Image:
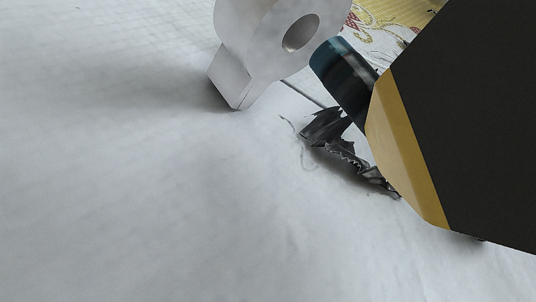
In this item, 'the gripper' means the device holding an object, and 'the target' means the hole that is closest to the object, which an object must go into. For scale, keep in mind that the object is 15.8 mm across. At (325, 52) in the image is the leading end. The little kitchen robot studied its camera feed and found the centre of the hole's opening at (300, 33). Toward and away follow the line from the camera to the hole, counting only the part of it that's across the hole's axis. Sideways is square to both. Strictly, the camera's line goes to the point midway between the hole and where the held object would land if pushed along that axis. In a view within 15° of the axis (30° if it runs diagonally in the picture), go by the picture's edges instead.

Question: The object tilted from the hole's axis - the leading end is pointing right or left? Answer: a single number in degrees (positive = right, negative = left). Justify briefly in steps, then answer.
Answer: Leading end at (325, 52)
20 mm back along its center line: (362, 94)
If it were straight, that would be at (363, 92)
The difference has a component of 1.9 px left
At about 3.17 px/mm, that's 1.9 / 3.17 = 0.6 mm
Its tail end leans asin(0.6 / 20) = 2° that way, so its leading end points right
Answer: +2
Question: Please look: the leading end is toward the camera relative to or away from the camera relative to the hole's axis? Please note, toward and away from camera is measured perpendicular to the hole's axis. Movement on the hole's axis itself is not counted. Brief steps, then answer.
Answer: Leading end at (325, 52), hole at (300, 33)
Gap along the axis ≈ 13.7 mm
Pushed straight in, it lands at (302, 26)
Its miss has a component of 3.7 px toward the camera
Scale that way ≈ 1.41 px/mm
Offset = 3.7 / 1.41 = 2.6 mm
Answer: toward
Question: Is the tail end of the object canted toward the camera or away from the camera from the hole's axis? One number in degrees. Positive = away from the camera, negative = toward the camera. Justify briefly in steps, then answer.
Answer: If it were straight, the object would be seen about 64° from end-on
It's seen about 66° from end-on
Its tail end leans 66 - 64 = 2° away from the camera, so its leading end points toward the camera
Answer: +2
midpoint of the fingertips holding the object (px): (388, 139)
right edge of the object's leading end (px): (342, 36)
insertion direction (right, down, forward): [-0.56, -0.76, 0.34]
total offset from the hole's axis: 3.3 mm
